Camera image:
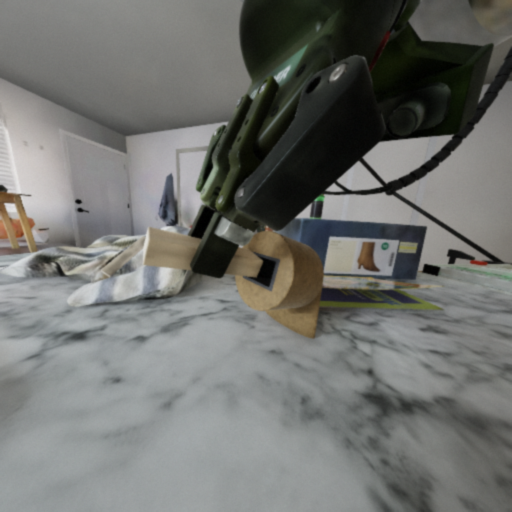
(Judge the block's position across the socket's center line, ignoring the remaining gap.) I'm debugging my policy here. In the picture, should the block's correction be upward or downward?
Downward
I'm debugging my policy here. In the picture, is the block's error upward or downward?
Upward
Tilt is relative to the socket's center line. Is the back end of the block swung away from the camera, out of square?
Yes
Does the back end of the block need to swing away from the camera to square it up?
No
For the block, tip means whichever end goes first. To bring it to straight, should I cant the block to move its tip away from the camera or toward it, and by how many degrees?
Tip away from the camera, 7°
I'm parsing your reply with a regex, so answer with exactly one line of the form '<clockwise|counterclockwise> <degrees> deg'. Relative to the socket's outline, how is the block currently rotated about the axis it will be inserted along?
clockwise 13 deg
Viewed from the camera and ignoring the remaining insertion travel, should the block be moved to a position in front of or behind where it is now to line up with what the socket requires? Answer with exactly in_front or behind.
in_front
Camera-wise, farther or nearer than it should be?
Farther
